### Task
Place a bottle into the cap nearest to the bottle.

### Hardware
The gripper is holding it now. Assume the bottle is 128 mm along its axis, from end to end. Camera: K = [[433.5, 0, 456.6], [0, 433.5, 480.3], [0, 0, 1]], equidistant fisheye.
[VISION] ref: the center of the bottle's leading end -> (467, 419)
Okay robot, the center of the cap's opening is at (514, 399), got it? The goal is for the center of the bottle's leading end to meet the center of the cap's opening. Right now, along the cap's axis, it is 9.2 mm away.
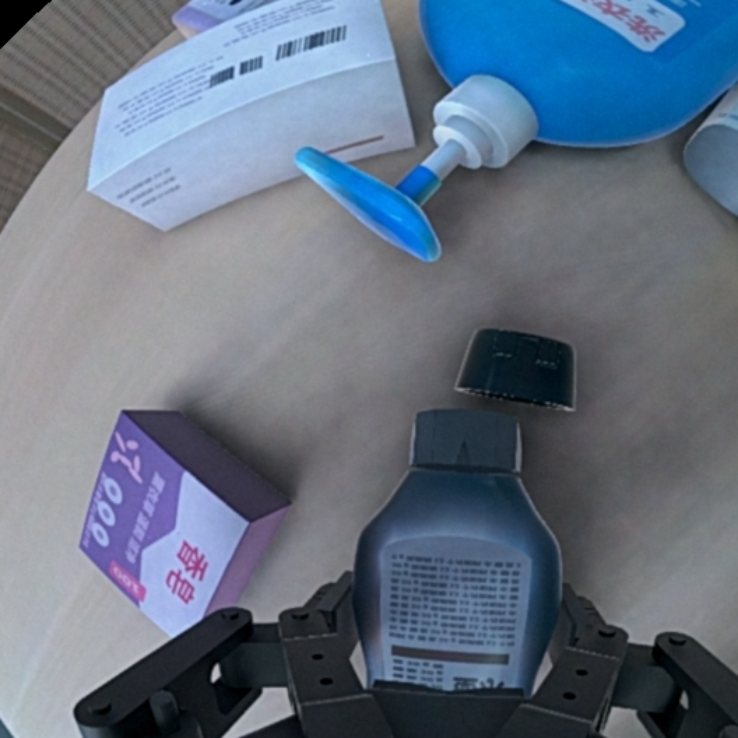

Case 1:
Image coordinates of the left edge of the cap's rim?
(461, 390)
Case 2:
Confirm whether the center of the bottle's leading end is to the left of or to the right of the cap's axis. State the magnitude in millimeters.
left, 13.7 mm
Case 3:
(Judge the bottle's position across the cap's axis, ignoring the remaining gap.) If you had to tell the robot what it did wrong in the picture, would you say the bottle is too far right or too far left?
I'd say it's too far left.
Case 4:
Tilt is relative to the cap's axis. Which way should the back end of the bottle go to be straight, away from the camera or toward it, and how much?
Away from the camera, 12 degrees.
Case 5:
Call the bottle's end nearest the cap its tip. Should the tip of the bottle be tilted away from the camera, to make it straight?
No
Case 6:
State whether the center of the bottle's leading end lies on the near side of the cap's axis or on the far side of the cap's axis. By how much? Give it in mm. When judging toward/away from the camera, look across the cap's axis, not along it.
Can't tell exactly from this view: probably between 7.0 mm to the near side and 22.0 mm to the far side. I'd look again from closer, or from another side.
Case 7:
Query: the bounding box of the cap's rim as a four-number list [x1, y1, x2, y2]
[462, 389, 565, 409]
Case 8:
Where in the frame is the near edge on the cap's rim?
(517, 397)
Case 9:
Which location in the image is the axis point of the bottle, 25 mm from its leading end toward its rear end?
(462, 497)
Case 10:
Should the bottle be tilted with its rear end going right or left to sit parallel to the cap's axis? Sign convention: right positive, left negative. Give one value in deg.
-7
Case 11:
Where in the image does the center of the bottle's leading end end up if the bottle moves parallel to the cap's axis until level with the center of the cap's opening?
(472, 391)
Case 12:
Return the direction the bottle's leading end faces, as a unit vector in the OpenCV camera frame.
[0.06, -1.00, 0.05]
